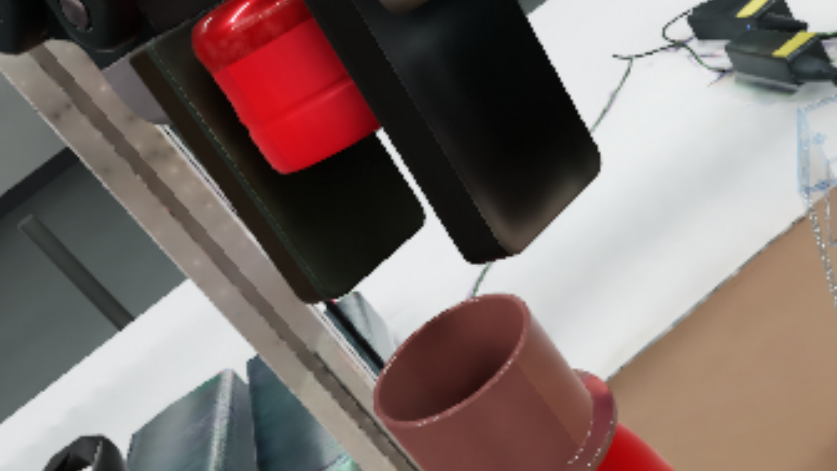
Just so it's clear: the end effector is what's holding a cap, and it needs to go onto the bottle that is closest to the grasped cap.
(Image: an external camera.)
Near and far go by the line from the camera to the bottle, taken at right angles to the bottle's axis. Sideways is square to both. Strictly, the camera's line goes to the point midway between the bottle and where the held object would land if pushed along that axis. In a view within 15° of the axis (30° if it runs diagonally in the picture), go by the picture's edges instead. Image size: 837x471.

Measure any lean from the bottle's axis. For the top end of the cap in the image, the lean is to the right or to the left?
right
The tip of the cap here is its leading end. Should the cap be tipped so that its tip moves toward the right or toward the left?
Its tip should move toward the right.
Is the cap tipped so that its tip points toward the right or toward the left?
Its tip points toward the left.
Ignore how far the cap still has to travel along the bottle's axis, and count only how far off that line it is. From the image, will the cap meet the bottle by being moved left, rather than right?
Yes
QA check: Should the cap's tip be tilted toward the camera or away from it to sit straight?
The tip should be tilted 9° away from the camera.
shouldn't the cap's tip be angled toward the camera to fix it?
no
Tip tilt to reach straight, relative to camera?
9° away from the camera.
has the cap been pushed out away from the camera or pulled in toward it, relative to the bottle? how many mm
pushed out away from the camera, 10.6 mm
